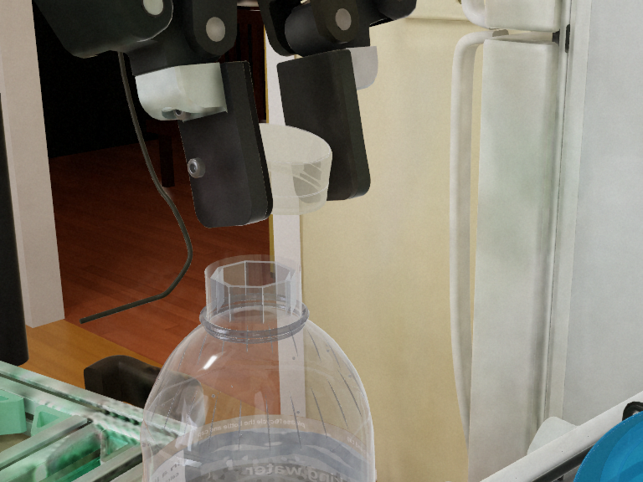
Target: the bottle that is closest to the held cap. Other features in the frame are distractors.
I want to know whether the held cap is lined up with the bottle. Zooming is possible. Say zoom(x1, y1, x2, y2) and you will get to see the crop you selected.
zoom(180, 70, 430, 320)
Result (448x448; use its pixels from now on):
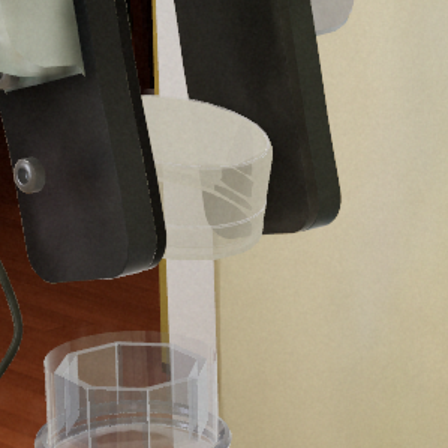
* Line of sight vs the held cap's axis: 66.0°

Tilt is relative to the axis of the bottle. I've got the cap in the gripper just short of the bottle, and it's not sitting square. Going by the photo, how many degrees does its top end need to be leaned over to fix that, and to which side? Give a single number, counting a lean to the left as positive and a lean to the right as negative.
9.3°

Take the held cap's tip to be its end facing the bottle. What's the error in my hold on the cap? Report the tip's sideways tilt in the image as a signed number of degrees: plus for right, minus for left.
-9.3°
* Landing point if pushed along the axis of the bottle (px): [169, 359]

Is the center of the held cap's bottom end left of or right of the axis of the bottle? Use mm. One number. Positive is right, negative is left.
+6

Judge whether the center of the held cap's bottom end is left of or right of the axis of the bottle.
Right
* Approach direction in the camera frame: [0.01, 0.95, 0.30]
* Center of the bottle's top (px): [130, 365]
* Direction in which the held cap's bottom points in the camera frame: [-0.16, 0.88, 0.44]
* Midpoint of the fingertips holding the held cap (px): [192, 251]
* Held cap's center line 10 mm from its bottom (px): [175, 151]
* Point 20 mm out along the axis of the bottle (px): [126, 230]

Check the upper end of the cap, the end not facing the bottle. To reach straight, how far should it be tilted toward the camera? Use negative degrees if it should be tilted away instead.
-9.8°

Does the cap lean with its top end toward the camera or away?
toward

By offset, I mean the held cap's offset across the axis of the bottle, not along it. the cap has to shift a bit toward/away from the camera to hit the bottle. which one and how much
toward, 2 mm
